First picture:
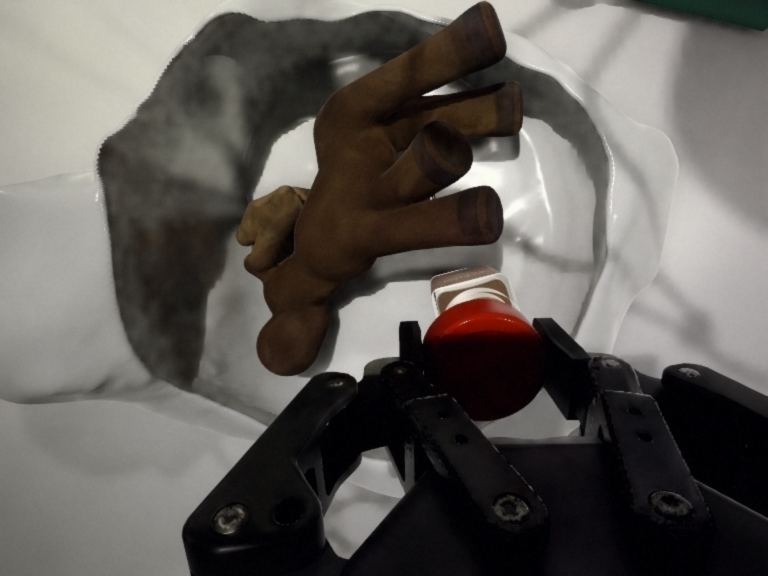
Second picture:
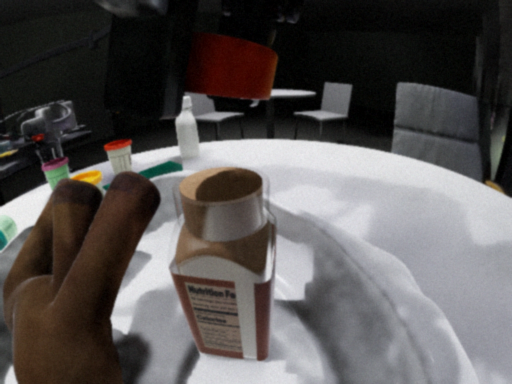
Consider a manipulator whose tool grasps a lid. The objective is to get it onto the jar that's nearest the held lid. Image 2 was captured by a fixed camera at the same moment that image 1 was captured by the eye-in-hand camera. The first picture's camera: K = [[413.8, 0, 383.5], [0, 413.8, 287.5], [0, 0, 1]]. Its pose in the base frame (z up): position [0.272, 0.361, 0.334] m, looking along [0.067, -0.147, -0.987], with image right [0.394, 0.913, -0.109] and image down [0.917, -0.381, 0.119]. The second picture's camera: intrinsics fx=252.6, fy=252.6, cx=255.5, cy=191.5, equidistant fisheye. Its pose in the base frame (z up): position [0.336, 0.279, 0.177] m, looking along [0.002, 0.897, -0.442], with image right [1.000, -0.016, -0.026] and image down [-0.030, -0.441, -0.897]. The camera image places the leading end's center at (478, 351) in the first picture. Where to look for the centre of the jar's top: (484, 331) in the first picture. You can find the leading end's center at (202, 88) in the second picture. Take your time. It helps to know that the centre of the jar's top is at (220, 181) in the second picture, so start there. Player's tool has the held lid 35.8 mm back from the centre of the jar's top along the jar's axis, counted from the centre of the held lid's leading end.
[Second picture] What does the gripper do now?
Tilt the lid's tail end 12° left, pivoting on its leading end. Move the lid 0.36 cm right and 0.59 cm away from the camera. Then guide it straight on.
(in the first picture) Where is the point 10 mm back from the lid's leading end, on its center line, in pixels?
(483, 364)
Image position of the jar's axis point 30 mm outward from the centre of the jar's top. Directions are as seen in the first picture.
(494, 347)
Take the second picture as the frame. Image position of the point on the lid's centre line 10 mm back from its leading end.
(207, 58)
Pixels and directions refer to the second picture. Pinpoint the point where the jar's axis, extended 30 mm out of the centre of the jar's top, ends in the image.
(214, 102)
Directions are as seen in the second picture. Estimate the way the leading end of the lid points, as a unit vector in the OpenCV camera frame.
[-0.19, 0.88, 0.43]
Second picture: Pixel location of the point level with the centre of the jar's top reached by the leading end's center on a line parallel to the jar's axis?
(211, 188)
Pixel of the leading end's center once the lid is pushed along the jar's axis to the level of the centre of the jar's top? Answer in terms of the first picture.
(469, 331)
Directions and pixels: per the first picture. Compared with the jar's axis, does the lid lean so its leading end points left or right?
Left
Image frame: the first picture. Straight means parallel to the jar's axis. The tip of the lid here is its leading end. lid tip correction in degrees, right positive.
5
